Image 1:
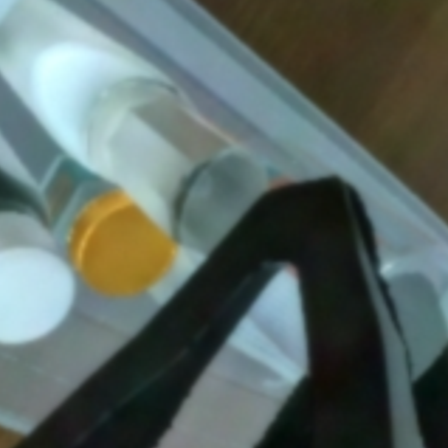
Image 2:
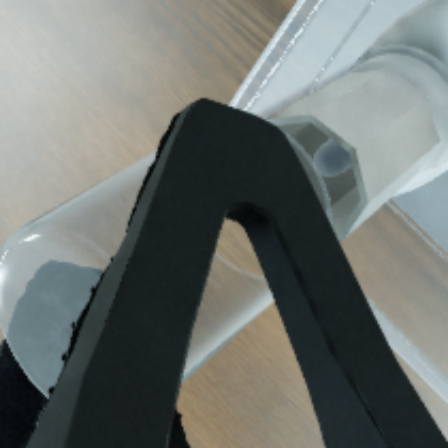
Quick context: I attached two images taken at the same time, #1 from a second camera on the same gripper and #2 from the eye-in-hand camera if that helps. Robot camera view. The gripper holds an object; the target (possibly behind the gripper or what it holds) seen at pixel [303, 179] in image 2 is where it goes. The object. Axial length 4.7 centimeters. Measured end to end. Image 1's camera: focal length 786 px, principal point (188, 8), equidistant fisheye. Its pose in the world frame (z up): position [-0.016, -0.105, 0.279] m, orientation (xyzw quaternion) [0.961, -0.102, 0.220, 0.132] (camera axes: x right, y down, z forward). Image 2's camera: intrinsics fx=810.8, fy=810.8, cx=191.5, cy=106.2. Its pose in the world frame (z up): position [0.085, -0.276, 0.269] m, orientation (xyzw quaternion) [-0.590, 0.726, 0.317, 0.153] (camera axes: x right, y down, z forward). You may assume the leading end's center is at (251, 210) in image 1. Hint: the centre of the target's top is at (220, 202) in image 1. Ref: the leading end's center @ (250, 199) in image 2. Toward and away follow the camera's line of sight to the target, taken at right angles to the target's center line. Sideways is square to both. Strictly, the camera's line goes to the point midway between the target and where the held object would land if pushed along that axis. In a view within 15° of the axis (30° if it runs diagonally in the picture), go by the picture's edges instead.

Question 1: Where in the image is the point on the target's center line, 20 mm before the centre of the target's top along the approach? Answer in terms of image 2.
(243, 221)
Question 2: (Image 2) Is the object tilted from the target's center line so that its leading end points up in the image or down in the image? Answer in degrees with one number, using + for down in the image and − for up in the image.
-1
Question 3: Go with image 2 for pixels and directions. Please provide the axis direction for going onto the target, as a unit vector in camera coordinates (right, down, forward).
[0.60, -0.28, 0.75]
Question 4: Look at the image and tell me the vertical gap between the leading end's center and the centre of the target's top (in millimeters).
12.0
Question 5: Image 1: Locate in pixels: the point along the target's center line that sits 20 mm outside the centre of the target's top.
(270, 244)
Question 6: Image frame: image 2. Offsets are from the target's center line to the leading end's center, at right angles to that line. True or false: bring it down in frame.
True
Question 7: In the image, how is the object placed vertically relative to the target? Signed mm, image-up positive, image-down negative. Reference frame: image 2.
+2.4 mm
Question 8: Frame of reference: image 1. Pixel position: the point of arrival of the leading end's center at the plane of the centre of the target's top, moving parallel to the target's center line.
(221, 186)
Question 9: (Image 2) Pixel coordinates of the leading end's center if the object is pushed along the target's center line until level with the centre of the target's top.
(285, 175)
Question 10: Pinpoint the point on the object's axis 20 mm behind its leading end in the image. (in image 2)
(183, 247)
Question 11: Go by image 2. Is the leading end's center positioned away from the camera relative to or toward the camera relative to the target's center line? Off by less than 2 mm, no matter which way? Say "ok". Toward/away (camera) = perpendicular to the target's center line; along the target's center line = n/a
away
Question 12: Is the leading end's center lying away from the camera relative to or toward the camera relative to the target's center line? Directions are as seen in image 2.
away
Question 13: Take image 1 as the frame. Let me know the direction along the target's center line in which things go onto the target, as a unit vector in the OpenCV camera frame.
[-0.45, -0.21, 0.87]
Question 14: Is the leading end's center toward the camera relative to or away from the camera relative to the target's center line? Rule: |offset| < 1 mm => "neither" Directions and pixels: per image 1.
toward
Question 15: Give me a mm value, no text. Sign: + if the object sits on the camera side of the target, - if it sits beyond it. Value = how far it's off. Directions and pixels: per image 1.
2.5
